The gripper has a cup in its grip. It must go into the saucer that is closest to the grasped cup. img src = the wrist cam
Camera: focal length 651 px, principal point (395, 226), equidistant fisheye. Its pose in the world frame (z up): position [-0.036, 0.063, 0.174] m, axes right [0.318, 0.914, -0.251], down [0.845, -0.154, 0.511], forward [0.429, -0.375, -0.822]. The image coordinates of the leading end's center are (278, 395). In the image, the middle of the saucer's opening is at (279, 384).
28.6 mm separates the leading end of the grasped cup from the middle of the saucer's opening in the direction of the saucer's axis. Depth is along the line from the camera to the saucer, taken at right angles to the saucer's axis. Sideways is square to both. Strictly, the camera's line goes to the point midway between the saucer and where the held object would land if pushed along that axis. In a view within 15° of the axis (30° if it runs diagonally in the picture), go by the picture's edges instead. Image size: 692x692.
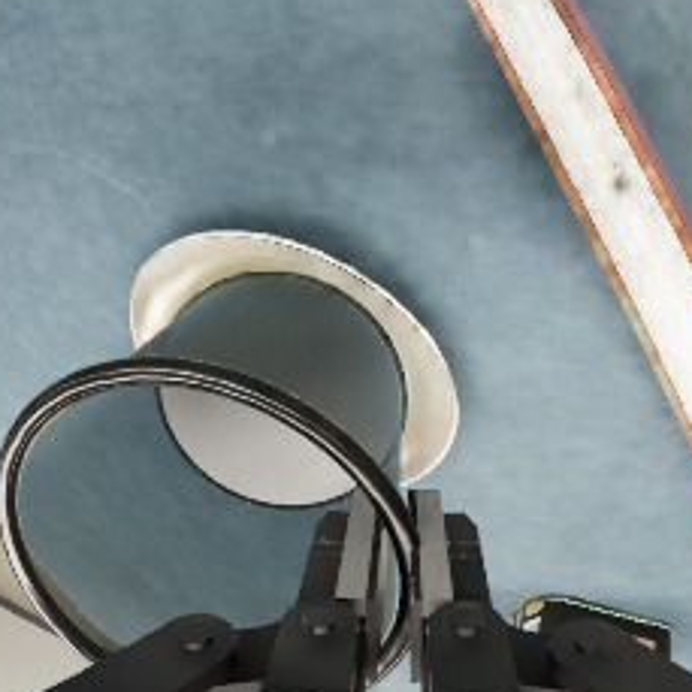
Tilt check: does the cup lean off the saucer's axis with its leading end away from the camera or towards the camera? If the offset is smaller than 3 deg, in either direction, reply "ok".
Away

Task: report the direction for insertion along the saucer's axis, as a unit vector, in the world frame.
[0.00, 0.00, -1.00]

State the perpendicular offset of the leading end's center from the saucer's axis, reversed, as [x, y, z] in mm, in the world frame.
[21.2, -22.8, 0.0]

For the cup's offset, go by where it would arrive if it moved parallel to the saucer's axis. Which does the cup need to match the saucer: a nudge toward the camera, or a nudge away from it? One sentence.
It needs a nudge away from the camera.

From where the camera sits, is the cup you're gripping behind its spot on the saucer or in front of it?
In front

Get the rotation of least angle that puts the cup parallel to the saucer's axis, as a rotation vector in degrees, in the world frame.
[19, 19, 0]
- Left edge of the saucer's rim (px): (134, 299)
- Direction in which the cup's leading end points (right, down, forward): [0.04, -0.13, 0.99]
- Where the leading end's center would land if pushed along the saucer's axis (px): (308, 339)
